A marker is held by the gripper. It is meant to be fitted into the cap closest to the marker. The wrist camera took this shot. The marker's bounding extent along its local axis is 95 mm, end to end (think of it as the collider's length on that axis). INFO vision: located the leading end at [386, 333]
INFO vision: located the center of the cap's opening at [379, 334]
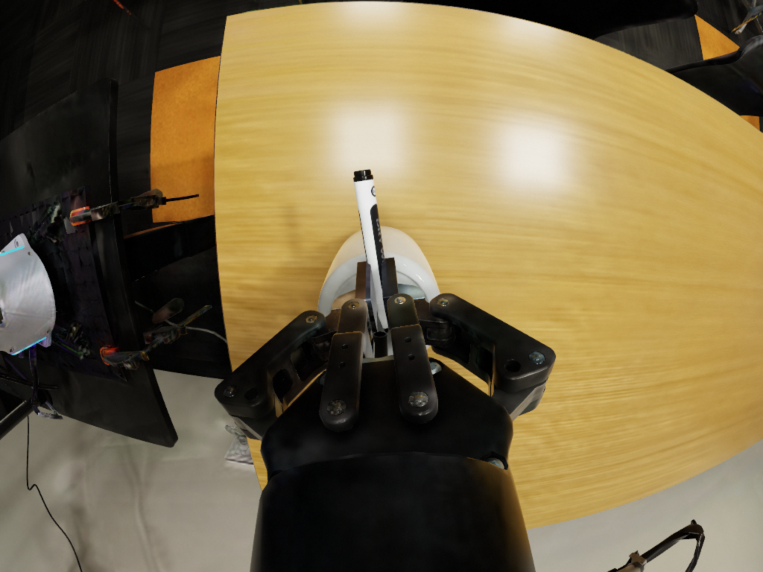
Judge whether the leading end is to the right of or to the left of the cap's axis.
right
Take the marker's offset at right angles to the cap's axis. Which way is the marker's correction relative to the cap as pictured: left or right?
Left
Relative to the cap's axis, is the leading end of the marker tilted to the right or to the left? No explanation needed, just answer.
right
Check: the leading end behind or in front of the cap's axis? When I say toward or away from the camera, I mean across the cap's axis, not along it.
in front
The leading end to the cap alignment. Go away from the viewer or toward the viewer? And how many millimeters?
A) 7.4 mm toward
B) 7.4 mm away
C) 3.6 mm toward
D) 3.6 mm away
B
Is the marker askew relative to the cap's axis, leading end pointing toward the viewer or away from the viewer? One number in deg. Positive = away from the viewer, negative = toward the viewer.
+5
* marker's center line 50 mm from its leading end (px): [374, 253]
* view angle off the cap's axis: 66 degrees
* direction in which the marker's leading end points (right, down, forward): [0.14, 0.93, 0.35]
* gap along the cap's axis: 3.9 mm
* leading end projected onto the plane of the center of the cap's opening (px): [386, 338]
